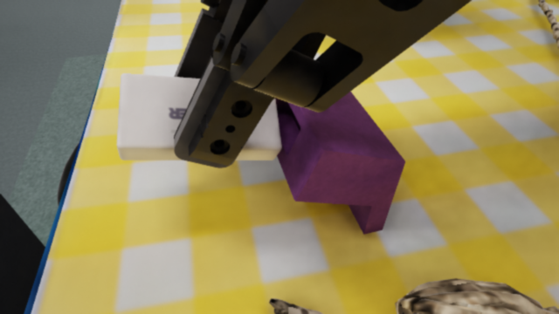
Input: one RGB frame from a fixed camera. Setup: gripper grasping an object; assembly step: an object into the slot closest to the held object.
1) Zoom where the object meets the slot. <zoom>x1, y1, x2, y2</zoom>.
<zoom>70, 0, 330, 260</zoom>
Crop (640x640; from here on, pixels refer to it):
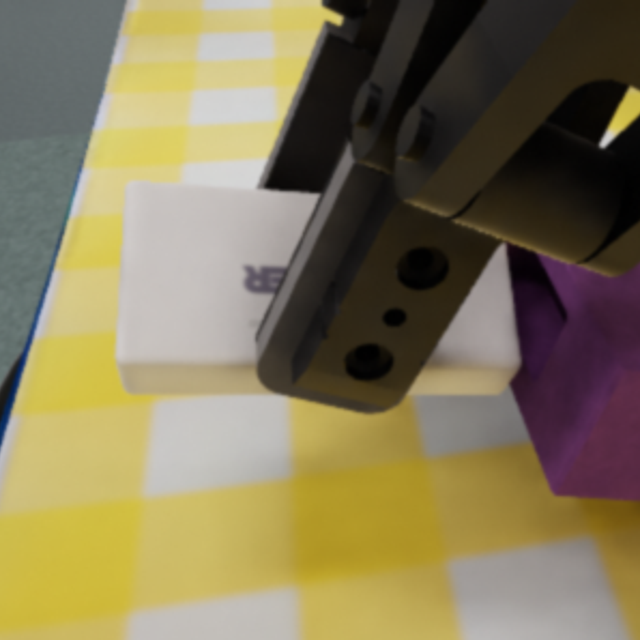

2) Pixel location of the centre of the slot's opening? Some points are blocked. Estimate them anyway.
(524, 293)

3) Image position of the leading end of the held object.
(502, 300)

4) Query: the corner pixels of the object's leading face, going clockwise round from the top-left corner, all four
(502, 203), (525, 367), (502, 397), (483, 242)

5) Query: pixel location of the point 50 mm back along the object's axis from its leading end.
(189, 288)

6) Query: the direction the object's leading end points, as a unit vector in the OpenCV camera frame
[0.95, 0.00, 0.32]

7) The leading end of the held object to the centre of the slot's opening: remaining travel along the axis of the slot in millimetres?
3.0 mm

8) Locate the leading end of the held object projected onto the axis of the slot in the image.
(508, 290)

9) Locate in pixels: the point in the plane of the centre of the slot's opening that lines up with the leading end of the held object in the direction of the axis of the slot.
(518, 303)

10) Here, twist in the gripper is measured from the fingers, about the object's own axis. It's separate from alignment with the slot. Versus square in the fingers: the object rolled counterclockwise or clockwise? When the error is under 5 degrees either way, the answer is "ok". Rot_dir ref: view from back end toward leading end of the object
clockwise

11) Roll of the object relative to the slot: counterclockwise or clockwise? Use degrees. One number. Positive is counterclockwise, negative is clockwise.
-27

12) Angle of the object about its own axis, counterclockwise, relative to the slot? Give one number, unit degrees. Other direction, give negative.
-27

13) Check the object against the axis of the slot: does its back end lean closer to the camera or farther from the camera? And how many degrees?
farther, 6 degrees

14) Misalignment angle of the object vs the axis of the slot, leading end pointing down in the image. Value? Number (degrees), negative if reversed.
-7

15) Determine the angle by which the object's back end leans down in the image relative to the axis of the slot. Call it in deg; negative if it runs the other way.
7
